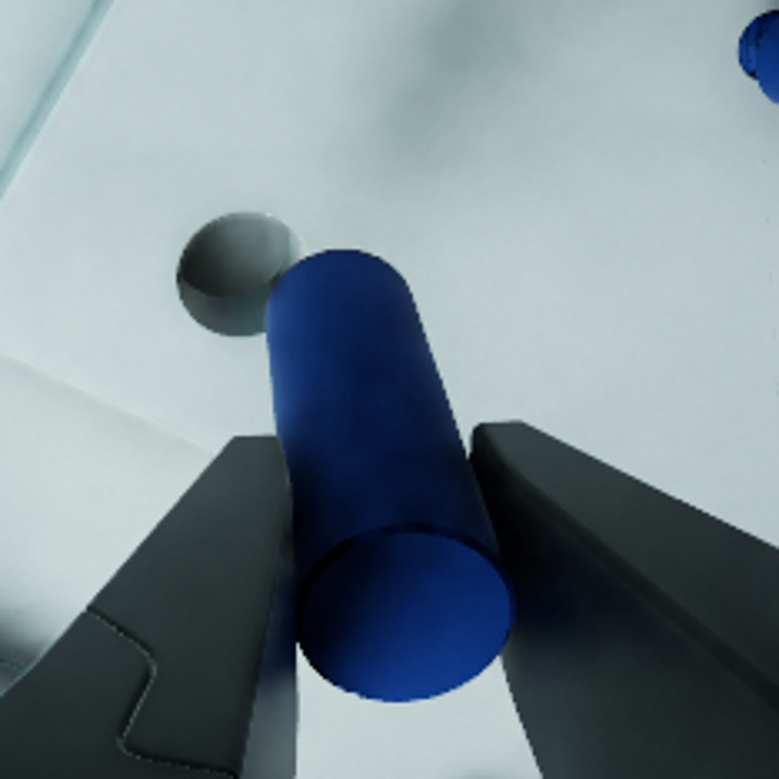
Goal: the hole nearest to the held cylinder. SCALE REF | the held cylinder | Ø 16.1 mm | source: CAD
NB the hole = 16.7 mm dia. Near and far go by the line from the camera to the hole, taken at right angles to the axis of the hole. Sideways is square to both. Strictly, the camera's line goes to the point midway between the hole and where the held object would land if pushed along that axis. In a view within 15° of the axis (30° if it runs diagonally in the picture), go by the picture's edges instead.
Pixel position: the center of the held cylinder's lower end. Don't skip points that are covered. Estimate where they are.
(339, 315)

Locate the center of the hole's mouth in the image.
(243, 275)

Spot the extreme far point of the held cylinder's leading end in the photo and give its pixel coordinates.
(367, 375)

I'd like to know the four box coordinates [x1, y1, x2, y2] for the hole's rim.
[177, 213, 309, 336]

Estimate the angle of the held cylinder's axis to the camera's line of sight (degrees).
27.1

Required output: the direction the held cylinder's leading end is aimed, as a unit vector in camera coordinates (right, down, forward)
[-0.03, -0.38, 0.92]

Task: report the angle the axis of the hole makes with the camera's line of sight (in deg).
22.5

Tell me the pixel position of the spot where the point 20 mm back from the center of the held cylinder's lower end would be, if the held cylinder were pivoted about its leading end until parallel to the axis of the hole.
(385, 398)

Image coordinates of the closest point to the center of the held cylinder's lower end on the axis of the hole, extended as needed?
(277, 359)

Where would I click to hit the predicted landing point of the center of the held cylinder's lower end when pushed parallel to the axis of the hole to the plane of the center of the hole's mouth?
(296, 238)

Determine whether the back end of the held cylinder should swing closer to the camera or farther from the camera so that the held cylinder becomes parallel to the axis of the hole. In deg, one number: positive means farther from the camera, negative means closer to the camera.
-0.6

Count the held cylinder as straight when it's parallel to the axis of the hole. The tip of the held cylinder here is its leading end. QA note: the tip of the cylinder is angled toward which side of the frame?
Right
